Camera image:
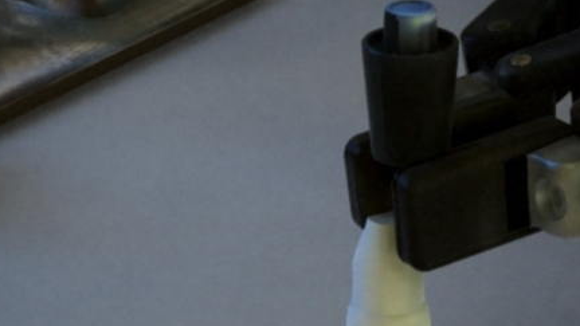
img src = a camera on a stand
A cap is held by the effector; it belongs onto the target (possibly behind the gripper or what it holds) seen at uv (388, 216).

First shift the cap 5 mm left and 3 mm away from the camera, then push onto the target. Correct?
Yes. It's already straight, so go ahead.
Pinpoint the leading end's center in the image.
(410, 153)
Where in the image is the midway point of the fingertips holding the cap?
(376, 208)
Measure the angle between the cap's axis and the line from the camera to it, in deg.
68°
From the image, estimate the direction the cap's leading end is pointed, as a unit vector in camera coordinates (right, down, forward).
[0.03, 0.92, 0.40]
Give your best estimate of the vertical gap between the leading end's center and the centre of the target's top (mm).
15 mm
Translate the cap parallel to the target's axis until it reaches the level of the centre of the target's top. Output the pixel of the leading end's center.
(410, 223)
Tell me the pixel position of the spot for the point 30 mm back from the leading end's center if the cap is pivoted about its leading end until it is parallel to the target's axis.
(410, 9)
